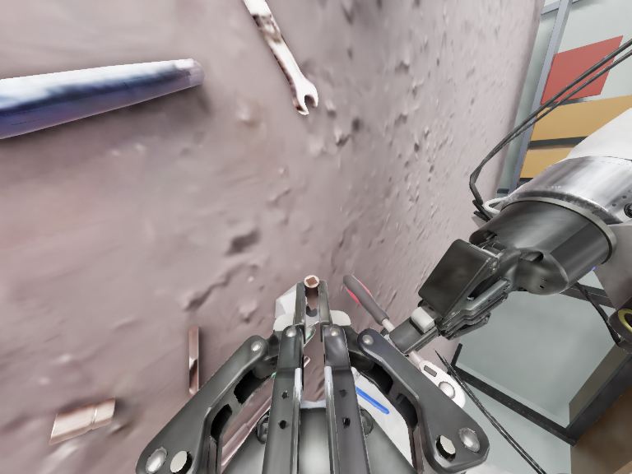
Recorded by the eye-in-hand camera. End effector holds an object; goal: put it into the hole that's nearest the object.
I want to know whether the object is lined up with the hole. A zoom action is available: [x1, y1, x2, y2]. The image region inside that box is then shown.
[270, 250, 370, 350]
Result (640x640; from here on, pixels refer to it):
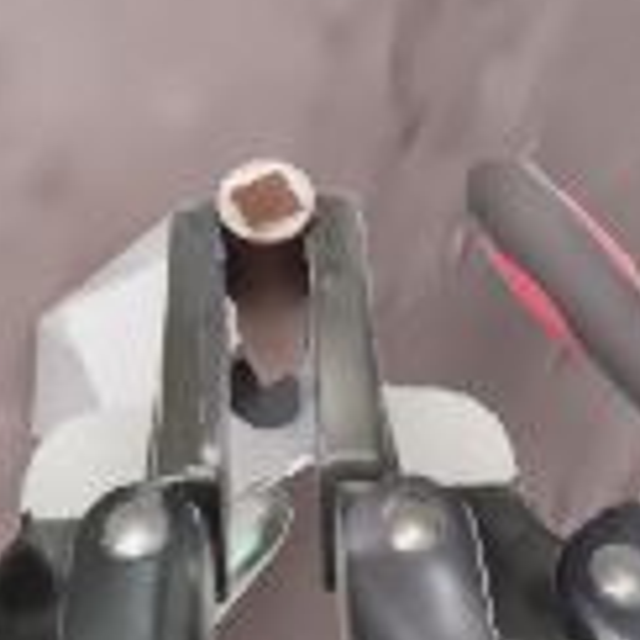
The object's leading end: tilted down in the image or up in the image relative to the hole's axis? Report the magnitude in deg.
22 degrees down
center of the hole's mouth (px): (268, 380)
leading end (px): (273, 358)
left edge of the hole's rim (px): (222, 379)
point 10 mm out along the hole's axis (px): (274, 369)
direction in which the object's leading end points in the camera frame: [0.01, 0.76, 0.65]
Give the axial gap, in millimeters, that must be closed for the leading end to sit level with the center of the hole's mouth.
Hard to tell when looking along the axis: probably 0 to 18 mm. A look from the side would help.
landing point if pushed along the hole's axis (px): (265, 375)
